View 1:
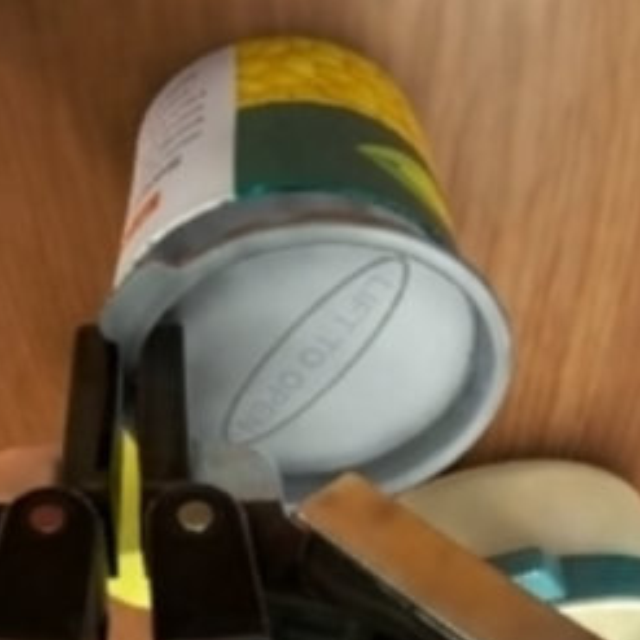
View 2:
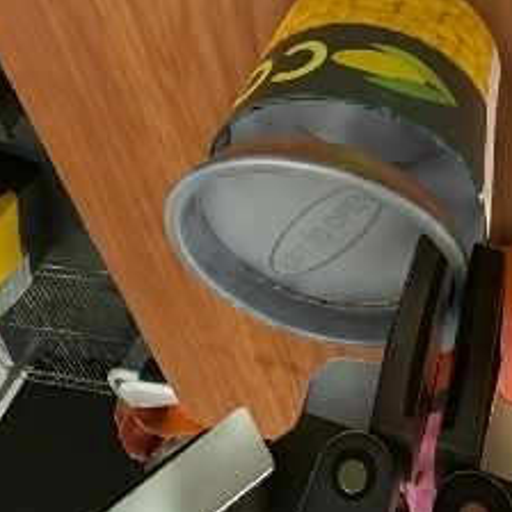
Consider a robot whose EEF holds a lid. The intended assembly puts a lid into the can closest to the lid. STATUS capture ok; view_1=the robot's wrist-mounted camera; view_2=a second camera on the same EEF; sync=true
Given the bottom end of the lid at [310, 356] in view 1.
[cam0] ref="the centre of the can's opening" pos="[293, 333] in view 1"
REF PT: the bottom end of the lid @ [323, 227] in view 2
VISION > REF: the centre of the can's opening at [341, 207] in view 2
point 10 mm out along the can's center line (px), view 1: [296, 375]
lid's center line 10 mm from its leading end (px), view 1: [315, 395]
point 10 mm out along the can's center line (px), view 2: [330, 243]
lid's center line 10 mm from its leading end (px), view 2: [311, 268]
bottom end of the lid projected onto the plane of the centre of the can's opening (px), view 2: [330, 206]
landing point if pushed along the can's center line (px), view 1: [308, 332]
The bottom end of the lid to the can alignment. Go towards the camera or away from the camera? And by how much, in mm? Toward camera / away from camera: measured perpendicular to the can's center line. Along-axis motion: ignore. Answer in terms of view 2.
towards, 1.1 mm
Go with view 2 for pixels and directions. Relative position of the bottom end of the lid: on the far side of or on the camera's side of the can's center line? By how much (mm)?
far side, 1.1 mm
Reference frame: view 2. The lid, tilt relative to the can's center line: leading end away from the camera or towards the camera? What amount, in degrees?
towards, 6 degrees
